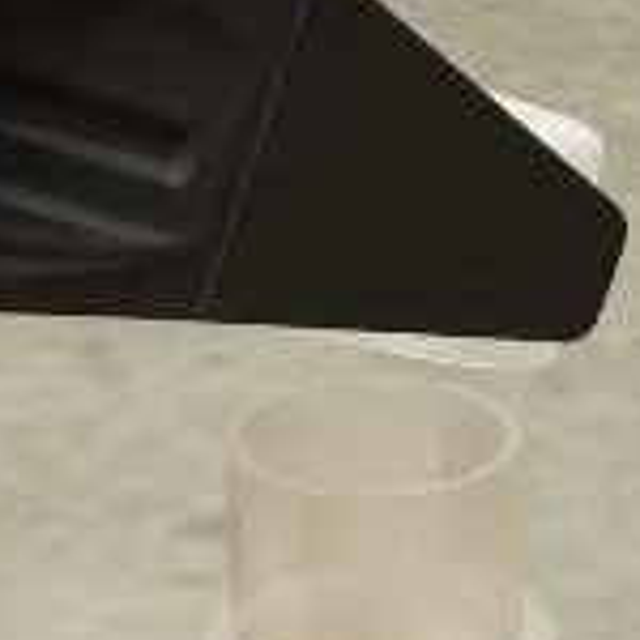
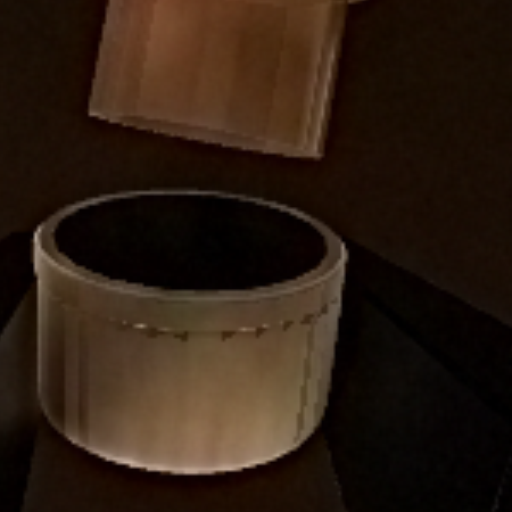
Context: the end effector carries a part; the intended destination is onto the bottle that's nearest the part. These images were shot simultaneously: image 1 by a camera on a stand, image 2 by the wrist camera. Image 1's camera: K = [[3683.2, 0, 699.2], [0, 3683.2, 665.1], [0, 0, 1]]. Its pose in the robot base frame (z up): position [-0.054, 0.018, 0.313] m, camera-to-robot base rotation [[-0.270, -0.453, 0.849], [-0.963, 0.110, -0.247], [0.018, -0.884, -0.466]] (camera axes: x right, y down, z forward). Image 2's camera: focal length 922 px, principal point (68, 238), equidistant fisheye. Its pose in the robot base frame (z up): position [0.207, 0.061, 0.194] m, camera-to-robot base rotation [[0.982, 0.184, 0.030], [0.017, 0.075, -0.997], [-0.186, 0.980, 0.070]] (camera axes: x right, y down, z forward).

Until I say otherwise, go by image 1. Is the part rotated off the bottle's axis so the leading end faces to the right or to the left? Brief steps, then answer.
Leading end at (361, 315)
10 mm back along its center line: (387, 196)
If it were straight, that would be at (358, 200)
The difference has a component of 29.8 px to the right
At about 12.42 px/mm, that's 29.8 / 12.42 = 2.4 mm
Its rear end leans asin(2.4 / 10) = 14° that way, so its leading end points to the left
Answer: left
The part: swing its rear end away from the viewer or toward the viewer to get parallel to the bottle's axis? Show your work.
If it were straight, the part would be seen about 68° from end-on
It's seen about 82° from end-on
Its rear end leans 82 - 68 = 14° away from the viewer, so its leading end points toward the viewer
Answer: toward
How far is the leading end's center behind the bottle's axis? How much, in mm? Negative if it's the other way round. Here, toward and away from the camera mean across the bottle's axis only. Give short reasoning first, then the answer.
Image 1: leading end at (361, 315), bottle at (373, 433)
Image 2: leading end at (190, 235), bottle at (204, 135)
Let g be the gap along the axis, d the offset away from image 1's camera, and s the offset to the right in image 1
s ≈ -0.8 mm
In image 1 it looks 9.6 mm out along the axis: 0.91 g + 0.41 d = 9.6
In image 2 it looks 0.5 mm across the axis (right is positive): 0.94 d - 0.33 s = 0.5
Solving: g = 10.4 mm, d = 0.3 mm
Answer: 0.3
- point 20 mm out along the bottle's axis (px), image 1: (367, 206)
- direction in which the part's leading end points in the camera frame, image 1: [-0.24, 0.95, 0.22]
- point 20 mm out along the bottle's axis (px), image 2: (168, 324)
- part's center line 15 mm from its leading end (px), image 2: (183, 364)
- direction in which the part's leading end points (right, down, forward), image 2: [0.00, -0.94, -0.35]
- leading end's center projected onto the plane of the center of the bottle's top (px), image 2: (209, 136)
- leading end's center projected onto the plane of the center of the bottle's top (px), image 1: (364, 432)
